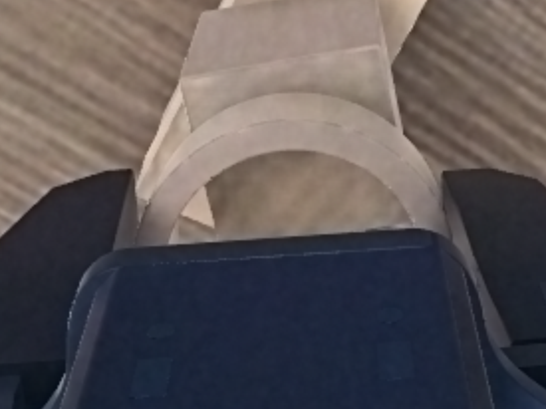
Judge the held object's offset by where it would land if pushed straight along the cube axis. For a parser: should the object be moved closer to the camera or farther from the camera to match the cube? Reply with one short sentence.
It should be moved closer to the camera.
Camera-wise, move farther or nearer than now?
Nearer
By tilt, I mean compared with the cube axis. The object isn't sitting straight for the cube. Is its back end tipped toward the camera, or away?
Toward
